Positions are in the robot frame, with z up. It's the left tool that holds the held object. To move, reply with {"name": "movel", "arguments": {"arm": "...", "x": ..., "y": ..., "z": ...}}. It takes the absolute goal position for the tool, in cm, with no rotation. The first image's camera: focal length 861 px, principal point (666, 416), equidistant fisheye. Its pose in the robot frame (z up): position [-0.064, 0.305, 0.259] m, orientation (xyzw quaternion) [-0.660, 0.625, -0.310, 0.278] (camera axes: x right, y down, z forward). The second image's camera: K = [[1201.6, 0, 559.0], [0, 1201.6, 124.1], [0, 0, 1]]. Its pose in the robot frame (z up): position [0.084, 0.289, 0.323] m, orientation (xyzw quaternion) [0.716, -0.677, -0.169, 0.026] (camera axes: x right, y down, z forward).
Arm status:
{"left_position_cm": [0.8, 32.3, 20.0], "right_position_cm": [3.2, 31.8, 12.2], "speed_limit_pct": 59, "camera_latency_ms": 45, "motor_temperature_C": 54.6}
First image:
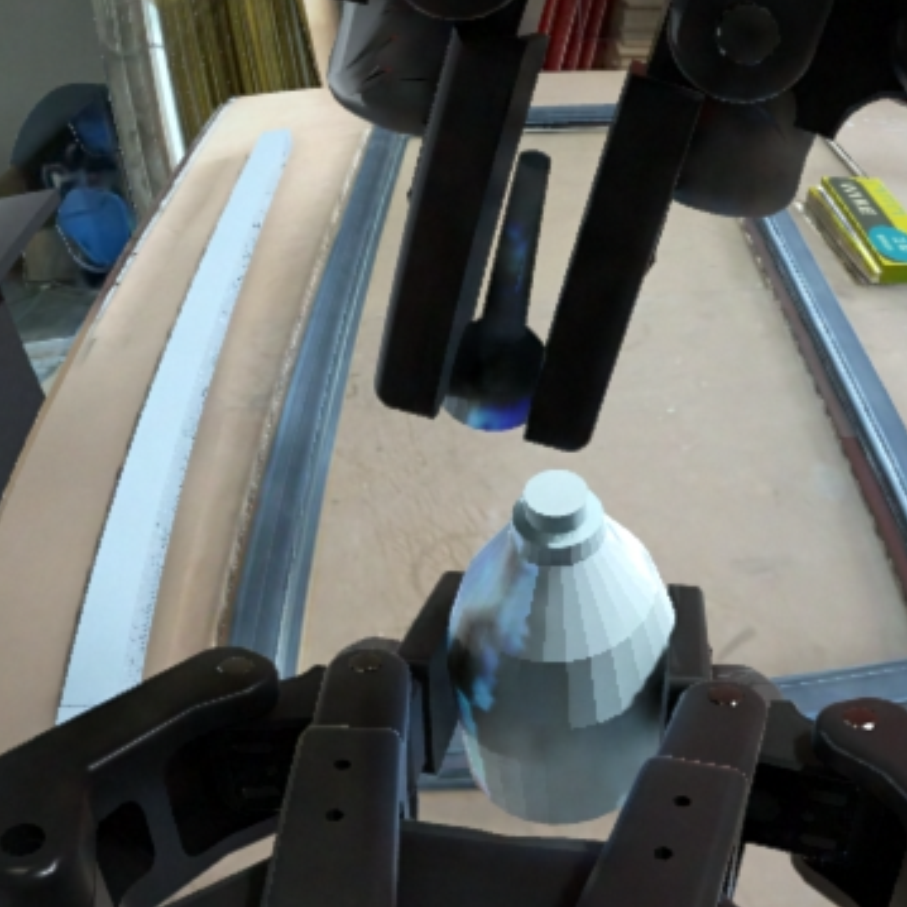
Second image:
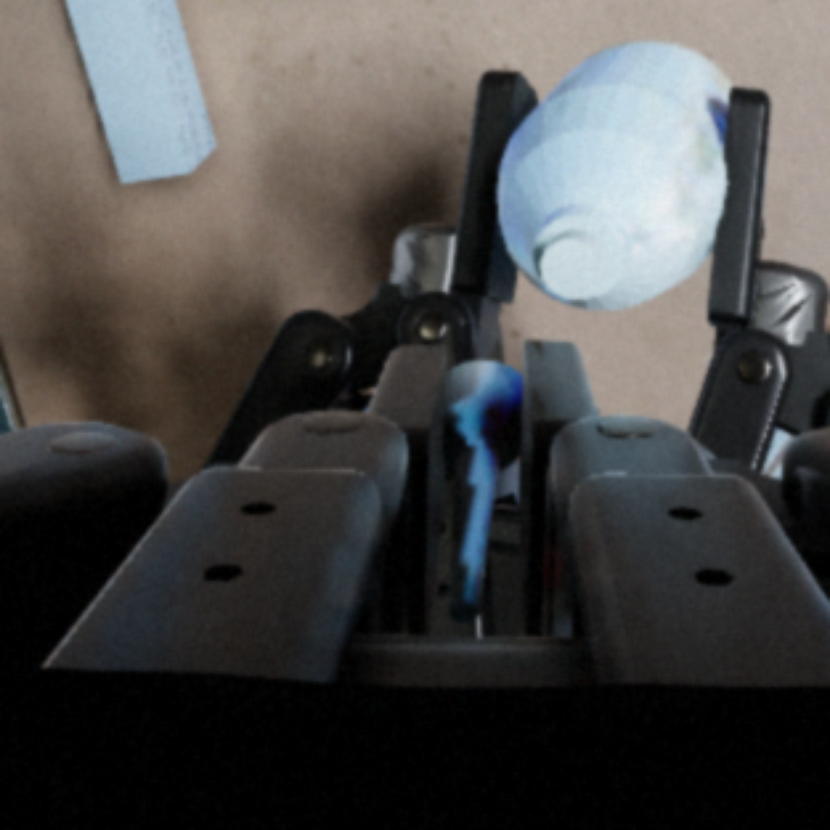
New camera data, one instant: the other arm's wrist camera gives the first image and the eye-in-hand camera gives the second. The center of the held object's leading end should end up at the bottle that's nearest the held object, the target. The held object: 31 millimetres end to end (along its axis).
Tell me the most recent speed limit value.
59%
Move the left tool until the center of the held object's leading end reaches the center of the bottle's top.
{"name": "movel", "arguments": {"arm": "left", "x": 1.6, "y": 31.7, "z": 17.5}}
